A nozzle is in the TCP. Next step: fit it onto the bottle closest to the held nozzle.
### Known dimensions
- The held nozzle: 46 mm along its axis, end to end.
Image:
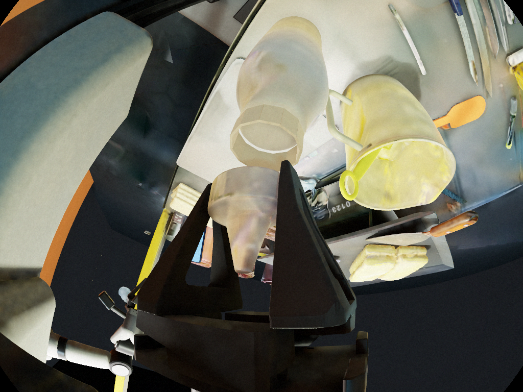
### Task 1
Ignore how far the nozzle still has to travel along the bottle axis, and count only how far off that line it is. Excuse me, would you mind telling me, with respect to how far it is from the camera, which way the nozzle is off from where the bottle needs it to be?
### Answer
Too far from the camera

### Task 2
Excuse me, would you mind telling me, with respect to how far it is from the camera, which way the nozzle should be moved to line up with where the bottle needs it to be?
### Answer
Nearer the camera

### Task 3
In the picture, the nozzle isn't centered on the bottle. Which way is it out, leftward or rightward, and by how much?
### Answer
Leftward, 1.8 mm

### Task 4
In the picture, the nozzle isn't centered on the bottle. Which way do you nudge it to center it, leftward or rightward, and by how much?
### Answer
Rightward, 1.8 mm

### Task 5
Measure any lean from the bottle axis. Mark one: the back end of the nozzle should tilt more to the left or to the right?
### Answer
left

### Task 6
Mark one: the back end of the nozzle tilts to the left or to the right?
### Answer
right
